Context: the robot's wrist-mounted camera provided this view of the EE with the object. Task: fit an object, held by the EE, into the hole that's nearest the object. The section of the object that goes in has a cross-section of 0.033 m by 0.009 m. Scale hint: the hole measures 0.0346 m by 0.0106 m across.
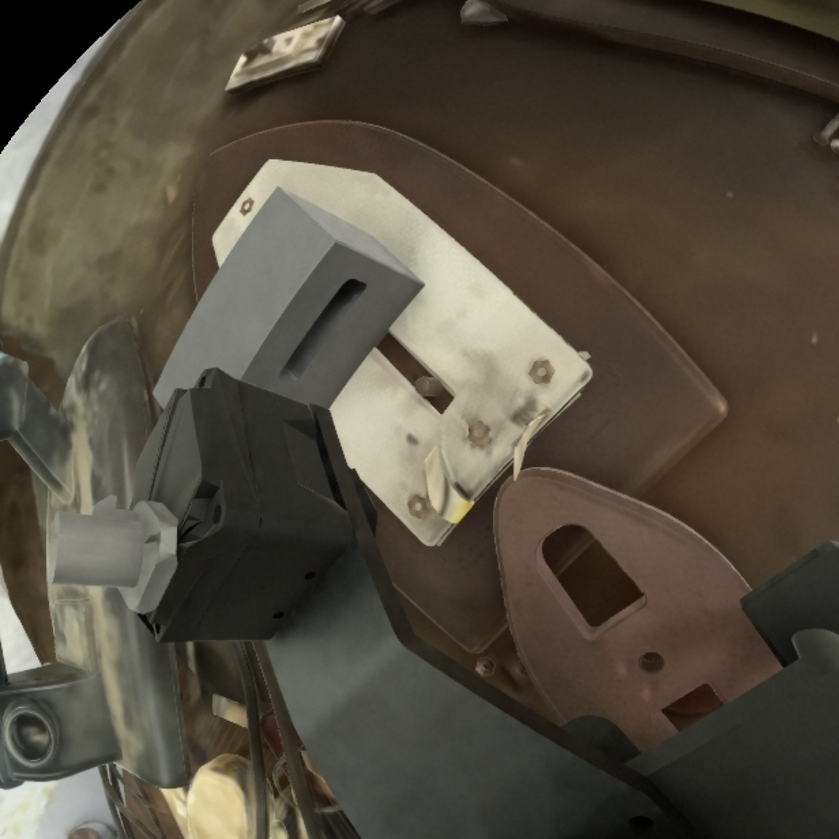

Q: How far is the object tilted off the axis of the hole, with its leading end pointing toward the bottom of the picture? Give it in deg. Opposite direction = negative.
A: -7

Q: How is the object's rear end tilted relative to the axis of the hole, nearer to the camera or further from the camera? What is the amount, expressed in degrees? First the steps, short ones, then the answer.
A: If it were straight, the object would be seen about 82° from end-on
It's seen about 86° from end-on
Its rear end leans 86 - 82 = 4° further from the camera, so its leading end points nearer to the camera
Answer: 4° further

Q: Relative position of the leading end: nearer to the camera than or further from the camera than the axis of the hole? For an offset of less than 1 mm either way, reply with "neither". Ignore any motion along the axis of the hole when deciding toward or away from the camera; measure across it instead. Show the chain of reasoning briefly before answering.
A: Leading end at (511, 475), hole at (320, 331)
Gap along the axis ≈ 66.9 mm
Pushed straight in, it lands at (366, 329)
Its miss has a component of 30.9 px further from the camera
Scale that way ≈ 1.65 px/mm
Offset = 30.9 / 1.65 = 18.7 mm
Answer: further
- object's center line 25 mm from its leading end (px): (563, 544)
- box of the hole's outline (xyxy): [275, 276, 368, 380]
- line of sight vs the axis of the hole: 57°
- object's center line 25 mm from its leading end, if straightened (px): (572, 537)
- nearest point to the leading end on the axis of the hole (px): (478, 494)
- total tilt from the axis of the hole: 8°
